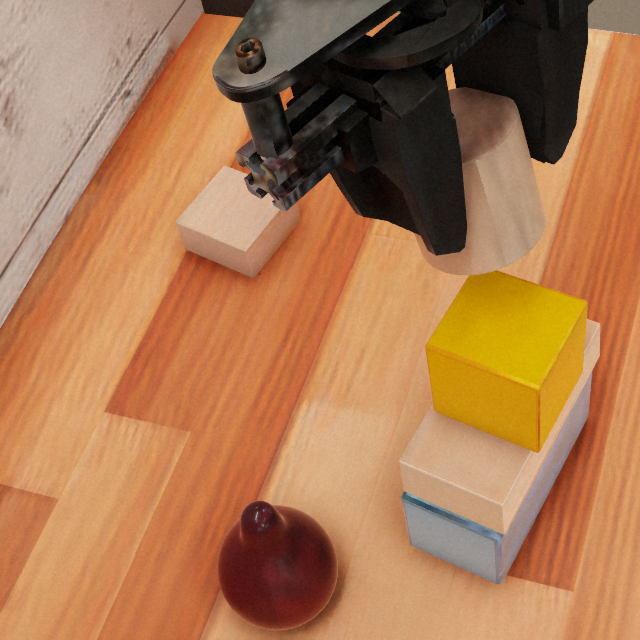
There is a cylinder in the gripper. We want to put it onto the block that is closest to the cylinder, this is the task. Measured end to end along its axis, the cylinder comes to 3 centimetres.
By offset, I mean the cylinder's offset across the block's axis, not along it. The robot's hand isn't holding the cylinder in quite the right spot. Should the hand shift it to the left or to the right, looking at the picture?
It should shift it to the right.
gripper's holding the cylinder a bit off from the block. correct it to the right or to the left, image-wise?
to the right
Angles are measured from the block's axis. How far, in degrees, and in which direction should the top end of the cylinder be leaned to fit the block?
11° to the right
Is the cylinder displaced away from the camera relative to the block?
Yes
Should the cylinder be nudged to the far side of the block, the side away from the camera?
No
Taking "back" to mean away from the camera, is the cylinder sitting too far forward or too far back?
too far back
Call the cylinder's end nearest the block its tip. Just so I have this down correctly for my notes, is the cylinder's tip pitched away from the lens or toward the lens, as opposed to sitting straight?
Toward
